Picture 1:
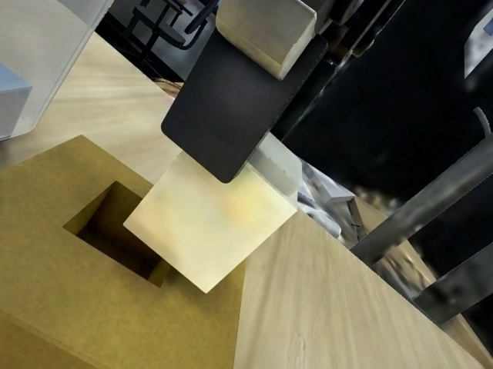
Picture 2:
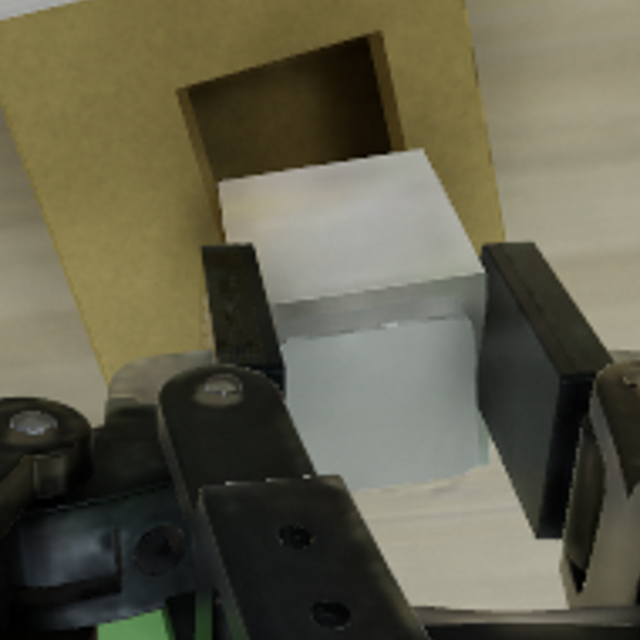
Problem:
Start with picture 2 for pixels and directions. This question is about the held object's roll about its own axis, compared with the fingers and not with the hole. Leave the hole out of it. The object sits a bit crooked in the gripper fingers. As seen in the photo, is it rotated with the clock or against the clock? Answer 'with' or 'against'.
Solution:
against
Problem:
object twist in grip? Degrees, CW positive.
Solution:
-8°
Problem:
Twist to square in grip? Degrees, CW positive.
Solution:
+8°
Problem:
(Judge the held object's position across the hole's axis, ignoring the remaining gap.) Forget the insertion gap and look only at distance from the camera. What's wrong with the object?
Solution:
Too far from the camera.
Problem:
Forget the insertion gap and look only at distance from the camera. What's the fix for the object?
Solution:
Move it toward the camera.
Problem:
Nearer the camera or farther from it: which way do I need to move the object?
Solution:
Nearer the camera.
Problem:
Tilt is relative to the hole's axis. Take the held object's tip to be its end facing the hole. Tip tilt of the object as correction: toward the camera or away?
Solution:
As correction, the tip should be tilted 2° away from the camera.
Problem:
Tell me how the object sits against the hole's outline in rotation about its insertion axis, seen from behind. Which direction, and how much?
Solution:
Clockwise, 7 degrees
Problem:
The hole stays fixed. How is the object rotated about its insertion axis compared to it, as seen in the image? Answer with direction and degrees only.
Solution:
clockwise 7 degrees
